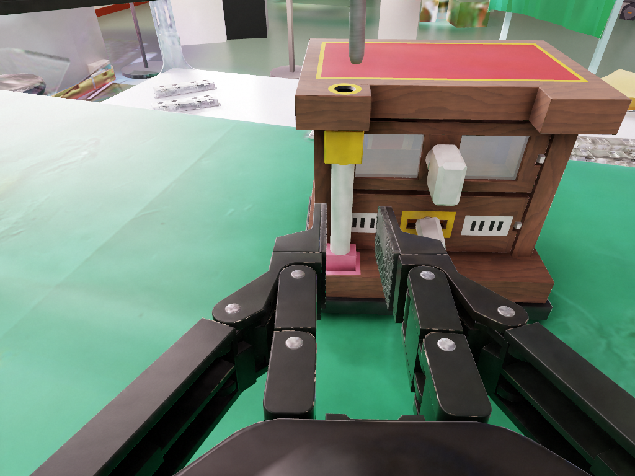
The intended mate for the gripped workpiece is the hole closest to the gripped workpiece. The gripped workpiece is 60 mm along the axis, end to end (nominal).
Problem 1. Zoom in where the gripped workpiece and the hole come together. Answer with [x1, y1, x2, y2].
[280, 0, 430, 150]
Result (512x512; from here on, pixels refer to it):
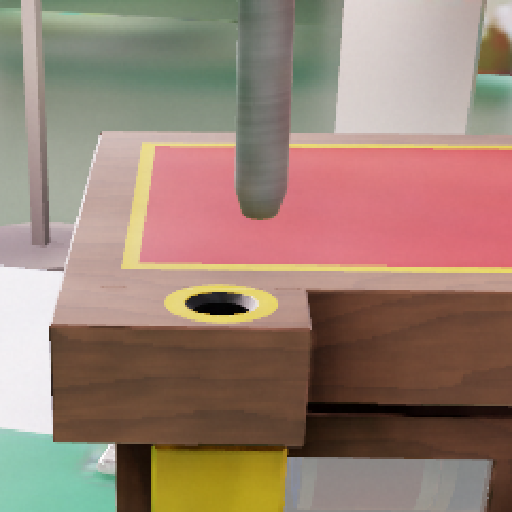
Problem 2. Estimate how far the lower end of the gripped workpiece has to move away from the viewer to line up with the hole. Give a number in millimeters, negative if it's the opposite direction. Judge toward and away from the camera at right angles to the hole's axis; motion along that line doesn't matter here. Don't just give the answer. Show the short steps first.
Bottom at [260, 215], hole at [221, 303]
Gap along the axis ≈ 8.1 mm
Pushed straight in, it lands at [256, 287]
Its miss has a component of 16.2 px away from the viewer
Scale that way ≈ 2.86 px/mm
Offset = 16.2 / 2.86 = 5.7 mm
So: -5.7
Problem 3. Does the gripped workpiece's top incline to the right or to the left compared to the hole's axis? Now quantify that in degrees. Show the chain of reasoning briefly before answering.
Bottom at [260, 215]
20 mm back along its center line: [265, 18]
If it were straight, that would be at [269, 18]
The difference has a component of 3.9 px to the left
At about 9.56 px/mm, that's 3.9 / 9.56 = 0.4 mm
Its top leans asin(0.4 / 20) = 1° that way, so its bottom points to the right
So: Left, 1°
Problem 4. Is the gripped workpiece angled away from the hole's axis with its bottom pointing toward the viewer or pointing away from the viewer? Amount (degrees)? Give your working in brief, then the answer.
Bottom at [260, 215]
20 mm back along its center line: [265, 18]
If it were straight, that would be at [269, 18]
The difference has a component of 0.6 px toward the viewer
At about 1.73 px/mm, that's 0.6 / 1.73 = 0.3 mm
Its top leans asin(0.3 / 20) = 1° that way, so its bottom points away from the viewer
So: Away, 1°
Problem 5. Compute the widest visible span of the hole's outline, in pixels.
64 px
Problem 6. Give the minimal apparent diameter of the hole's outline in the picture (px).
21 px
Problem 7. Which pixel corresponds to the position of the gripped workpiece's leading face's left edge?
[238, 215]
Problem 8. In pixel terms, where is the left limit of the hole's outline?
[188, 302]
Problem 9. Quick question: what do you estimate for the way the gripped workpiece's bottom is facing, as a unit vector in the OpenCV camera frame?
[0.03, 0.78, 0.62]
